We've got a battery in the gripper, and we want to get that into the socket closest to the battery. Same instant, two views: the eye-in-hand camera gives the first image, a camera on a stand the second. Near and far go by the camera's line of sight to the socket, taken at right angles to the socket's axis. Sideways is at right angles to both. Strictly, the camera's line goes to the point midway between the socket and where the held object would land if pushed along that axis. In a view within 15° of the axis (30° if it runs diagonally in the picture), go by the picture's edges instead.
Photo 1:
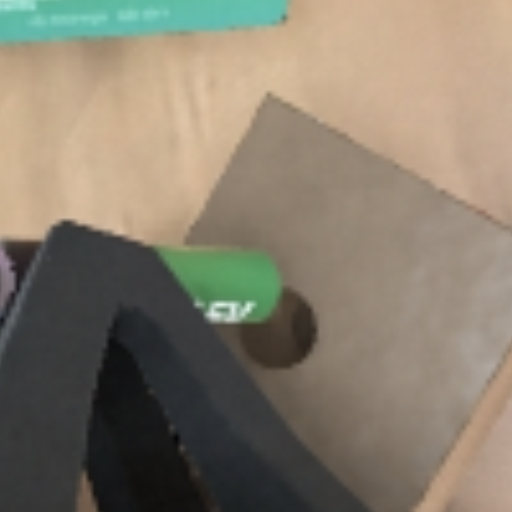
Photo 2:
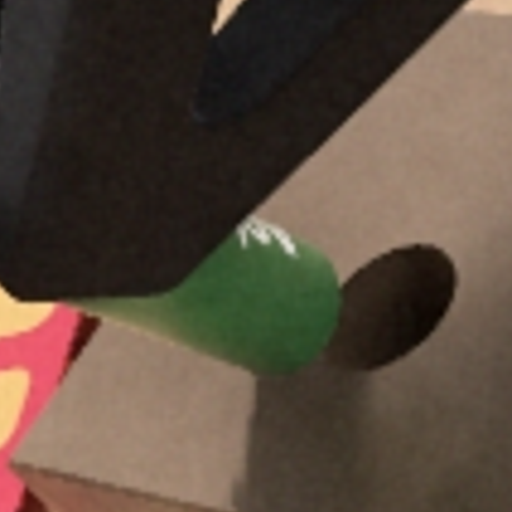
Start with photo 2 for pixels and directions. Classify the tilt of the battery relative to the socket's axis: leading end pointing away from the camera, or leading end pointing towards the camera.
away

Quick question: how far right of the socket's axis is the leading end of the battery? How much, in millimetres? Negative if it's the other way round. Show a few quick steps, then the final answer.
Leading end at (283, 308), socket at (387, 307)
Gap along the axis ≈ 4.7 mm
Pushed straight in, it lands at (317, 347)
Its miss has a component of 78.5 px left
Scale that way ≈ 13.62 px/mm
Offset = 78.5 / 13.62 = 5.8 mm
So: -5.8

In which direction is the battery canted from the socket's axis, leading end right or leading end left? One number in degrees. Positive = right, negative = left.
14

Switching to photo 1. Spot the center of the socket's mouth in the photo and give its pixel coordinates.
(276, 328)

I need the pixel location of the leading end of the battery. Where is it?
(256, 286)

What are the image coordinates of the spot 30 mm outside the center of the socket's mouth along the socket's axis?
(201, 329)

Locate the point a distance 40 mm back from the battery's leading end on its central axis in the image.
(17, 280)

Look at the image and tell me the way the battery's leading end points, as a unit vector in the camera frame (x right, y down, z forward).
[0.78, 0.09, 0.62]

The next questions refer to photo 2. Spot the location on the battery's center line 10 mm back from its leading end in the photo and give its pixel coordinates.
(208, 278)

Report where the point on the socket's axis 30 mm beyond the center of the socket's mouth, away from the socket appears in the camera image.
(152, 30)

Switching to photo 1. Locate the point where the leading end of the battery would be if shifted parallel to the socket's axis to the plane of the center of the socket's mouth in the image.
(266, 287)

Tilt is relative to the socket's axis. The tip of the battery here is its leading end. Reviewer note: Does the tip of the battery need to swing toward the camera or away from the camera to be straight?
The tip needs to swing 28° away from the camera.

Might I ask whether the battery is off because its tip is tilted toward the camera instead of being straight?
Yes
